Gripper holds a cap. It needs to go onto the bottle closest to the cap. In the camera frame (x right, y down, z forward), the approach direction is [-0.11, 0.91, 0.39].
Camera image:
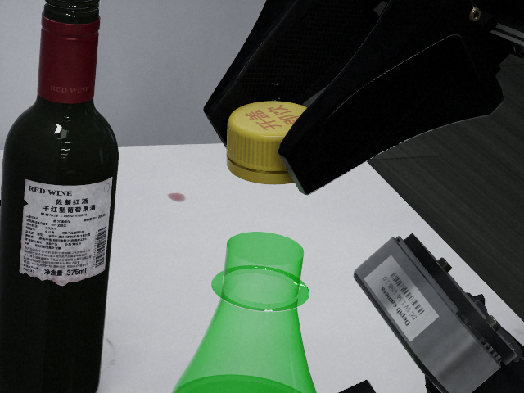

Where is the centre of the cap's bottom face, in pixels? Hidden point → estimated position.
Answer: (273, 164)
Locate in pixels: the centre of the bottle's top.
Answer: (265, 248)
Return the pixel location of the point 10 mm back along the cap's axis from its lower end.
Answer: (273, 136)
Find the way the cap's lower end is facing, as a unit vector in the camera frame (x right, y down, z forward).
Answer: [-0.01, 0.90, 0.44]
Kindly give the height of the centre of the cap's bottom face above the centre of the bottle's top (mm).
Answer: 30
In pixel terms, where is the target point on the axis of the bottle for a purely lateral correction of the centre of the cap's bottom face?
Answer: (275, 164)
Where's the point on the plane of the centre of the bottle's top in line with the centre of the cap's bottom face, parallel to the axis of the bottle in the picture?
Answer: (263, 247)
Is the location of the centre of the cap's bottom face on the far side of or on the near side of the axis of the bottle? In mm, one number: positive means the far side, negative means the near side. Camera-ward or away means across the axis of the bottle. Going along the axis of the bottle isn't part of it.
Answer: 0
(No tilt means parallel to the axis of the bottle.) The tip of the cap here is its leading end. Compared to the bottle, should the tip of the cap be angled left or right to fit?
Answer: Left.
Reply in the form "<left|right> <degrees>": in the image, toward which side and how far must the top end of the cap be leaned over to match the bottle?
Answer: right 5.3
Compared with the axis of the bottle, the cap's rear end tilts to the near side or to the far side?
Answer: near side
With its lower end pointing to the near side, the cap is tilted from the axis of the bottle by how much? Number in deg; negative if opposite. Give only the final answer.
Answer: -3.6
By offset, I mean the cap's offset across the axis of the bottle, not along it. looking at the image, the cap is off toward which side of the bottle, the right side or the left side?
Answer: the left side
